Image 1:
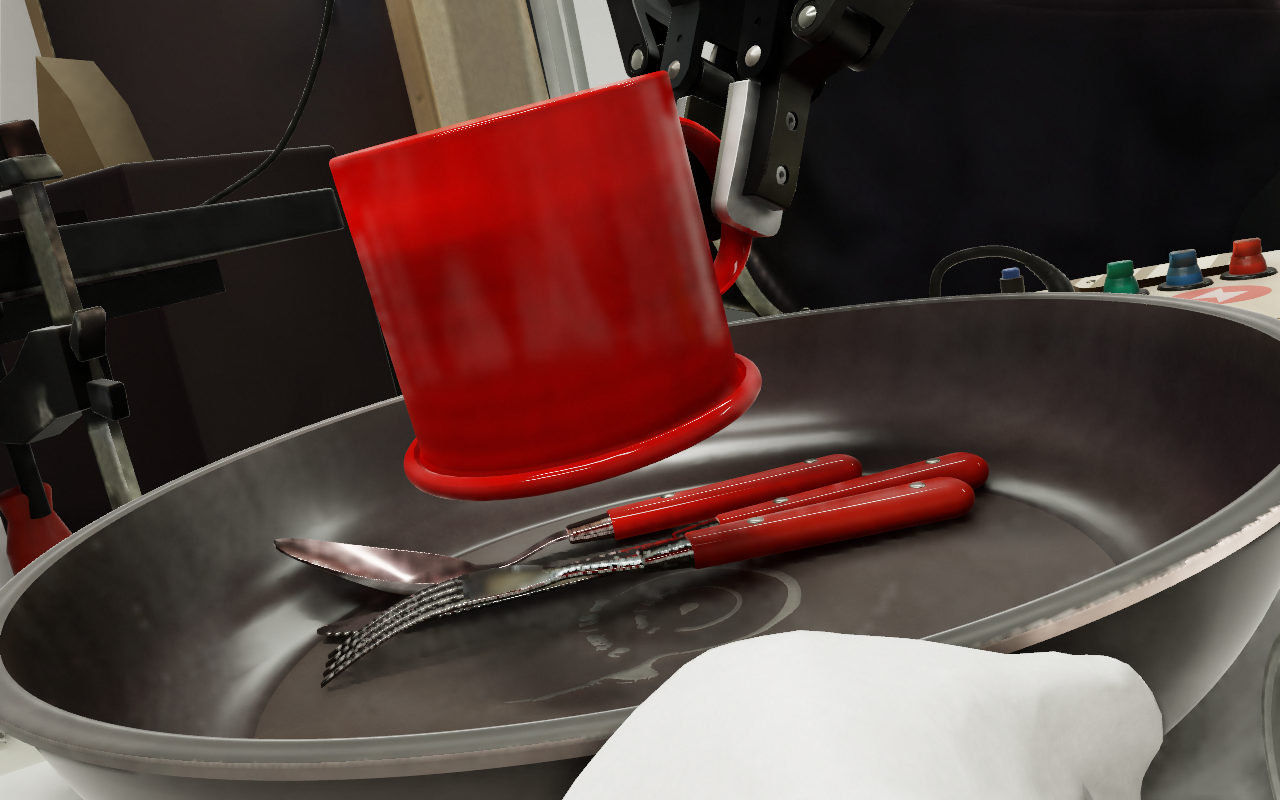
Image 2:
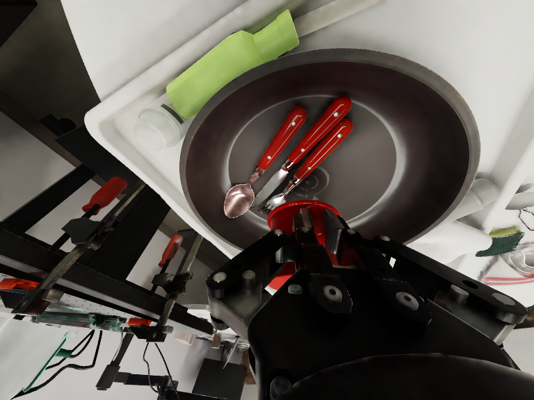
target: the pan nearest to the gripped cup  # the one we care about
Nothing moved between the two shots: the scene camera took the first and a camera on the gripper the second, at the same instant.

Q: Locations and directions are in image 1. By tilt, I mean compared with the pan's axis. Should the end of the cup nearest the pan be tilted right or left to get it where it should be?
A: left
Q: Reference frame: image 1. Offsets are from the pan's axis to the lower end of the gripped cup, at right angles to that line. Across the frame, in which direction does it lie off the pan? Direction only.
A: left
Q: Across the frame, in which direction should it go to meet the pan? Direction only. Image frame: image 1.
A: right
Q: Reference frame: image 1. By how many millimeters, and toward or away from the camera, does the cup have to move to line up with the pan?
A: 6.2 mm away from the camera.
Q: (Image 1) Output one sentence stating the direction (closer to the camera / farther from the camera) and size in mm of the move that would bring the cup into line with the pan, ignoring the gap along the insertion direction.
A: Move it 6.2 mm farther from the camera.
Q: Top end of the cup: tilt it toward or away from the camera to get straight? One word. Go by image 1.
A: away
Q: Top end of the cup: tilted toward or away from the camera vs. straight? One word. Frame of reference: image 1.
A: toward
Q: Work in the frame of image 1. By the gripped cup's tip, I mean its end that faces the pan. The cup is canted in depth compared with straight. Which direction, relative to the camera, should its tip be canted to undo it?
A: Toward the camera
